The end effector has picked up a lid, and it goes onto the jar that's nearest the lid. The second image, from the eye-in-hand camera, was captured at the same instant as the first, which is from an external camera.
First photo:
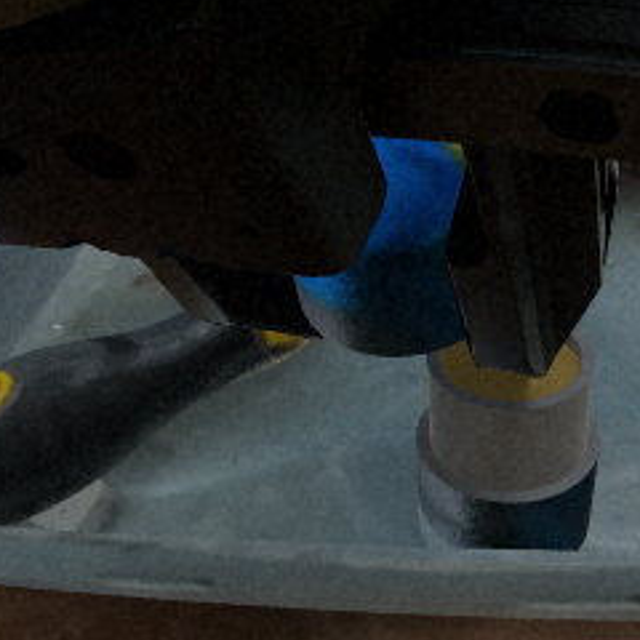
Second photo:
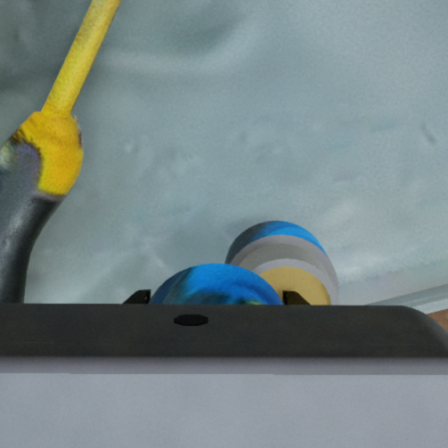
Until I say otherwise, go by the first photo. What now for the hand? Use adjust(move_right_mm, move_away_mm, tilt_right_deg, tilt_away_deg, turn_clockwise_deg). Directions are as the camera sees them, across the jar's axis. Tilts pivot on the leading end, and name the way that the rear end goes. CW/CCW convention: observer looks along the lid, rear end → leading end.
adjust(16.4, -5.1, 3, 12, 0)
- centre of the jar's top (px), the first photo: [510, 354]
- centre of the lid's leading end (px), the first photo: [404, 280]
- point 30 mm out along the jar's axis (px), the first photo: [509, 181]
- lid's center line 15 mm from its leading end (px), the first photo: [390, 206]
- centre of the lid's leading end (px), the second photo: [215, 325]
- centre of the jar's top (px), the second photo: [285, 311]
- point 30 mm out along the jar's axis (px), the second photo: [297, 357]
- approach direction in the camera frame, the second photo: [-0.01, -0.17, 0.99]
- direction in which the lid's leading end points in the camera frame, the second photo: [-0.02, -0.37, 0.93]
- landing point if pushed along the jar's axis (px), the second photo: [216, 311]
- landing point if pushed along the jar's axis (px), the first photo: [408, 337]
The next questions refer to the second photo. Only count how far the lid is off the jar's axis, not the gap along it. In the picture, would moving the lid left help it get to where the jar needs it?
No
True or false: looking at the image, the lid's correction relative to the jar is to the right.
True
